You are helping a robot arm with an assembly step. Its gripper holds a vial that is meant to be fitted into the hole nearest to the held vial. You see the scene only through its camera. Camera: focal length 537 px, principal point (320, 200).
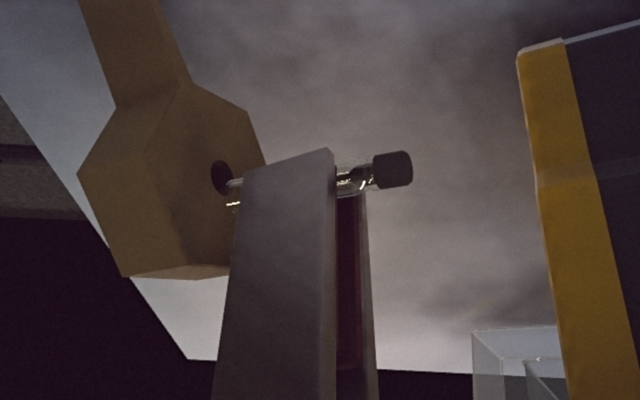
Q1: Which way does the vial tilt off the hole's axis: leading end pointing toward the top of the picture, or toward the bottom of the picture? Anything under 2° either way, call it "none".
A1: Up
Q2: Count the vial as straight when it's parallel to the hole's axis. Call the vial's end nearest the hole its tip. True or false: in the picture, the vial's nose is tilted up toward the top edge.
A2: True
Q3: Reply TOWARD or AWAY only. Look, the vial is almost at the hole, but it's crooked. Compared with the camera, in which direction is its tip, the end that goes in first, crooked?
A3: AWAY
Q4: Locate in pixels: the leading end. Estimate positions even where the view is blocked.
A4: (233, 197)
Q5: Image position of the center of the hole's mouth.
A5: (222, 177)
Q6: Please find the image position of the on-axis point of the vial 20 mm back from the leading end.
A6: (299, 185)
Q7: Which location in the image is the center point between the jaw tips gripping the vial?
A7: (305, 185)
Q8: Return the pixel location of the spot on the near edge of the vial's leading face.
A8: (222, 199)
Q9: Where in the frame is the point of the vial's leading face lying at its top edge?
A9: (229, 180)
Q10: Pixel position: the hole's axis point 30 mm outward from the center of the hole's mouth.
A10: (324, 151)
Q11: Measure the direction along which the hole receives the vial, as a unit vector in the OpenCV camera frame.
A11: [-0.88, 0.19, 0.44]
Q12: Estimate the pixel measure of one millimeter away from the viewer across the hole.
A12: 2.3
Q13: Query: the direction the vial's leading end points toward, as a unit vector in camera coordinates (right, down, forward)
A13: [-0.88, 0.13, 0.46]
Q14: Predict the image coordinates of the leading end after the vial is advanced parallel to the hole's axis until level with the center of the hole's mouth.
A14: (226, 198)
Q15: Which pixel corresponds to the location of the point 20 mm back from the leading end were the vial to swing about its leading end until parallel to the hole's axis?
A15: (299, 181)
